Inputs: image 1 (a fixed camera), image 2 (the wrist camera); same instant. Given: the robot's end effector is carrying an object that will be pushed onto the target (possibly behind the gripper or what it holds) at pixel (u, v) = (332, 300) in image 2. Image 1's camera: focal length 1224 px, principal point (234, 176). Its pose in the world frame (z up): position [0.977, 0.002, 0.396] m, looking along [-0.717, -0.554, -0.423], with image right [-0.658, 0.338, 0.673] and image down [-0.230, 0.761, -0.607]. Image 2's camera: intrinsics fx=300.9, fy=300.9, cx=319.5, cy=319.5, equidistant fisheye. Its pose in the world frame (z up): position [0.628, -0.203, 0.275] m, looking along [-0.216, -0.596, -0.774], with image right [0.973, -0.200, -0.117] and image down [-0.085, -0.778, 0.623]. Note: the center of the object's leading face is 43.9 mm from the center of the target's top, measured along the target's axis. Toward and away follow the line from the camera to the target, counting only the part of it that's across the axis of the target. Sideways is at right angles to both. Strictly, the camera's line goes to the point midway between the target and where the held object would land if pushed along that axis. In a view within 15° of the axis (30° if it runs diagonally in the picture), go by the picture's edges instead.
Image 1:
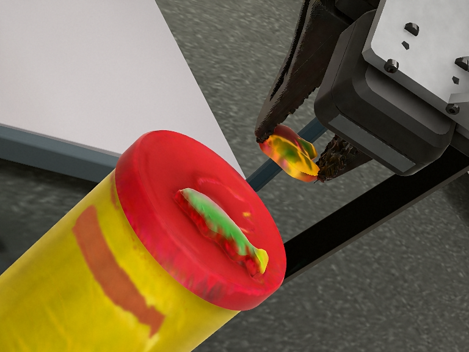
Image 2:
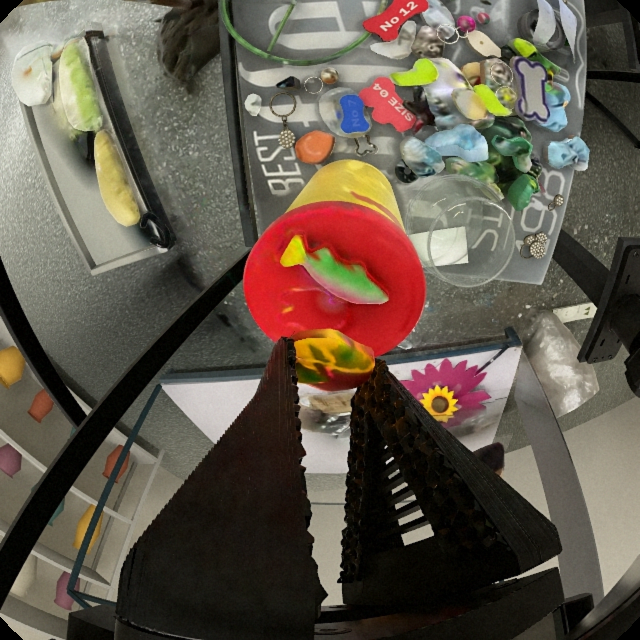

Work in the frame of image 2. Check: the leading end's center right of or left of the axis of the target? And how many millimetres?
0.9 mm right
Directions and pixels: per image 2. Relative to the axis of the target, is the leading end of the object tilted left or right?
left
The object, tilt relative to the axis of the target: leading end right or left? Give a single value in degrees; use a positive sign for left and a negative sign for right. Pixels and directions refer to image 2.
4
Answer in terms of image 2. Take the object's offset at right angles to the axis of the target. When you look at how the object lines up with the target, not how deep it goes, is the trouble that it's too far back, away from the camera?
No
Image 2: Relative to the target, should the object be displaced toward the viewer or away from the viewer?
Away from the viewer
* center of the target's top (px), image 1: (214, 207)
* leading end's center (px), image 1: (286, 155)
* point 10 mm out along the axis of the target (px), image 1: (229, 193)
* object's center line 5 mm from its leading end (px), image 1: (294, 147)
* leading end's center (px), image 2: (326, 357)
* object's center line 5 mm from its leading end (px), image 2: (326, 368)
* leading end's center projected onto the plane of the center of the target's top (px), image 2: (336, 287)
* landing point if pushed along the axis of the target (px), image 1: (214, 219)
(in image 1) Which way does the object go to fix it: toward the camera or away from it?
Away from the camera, 6.8 mm.
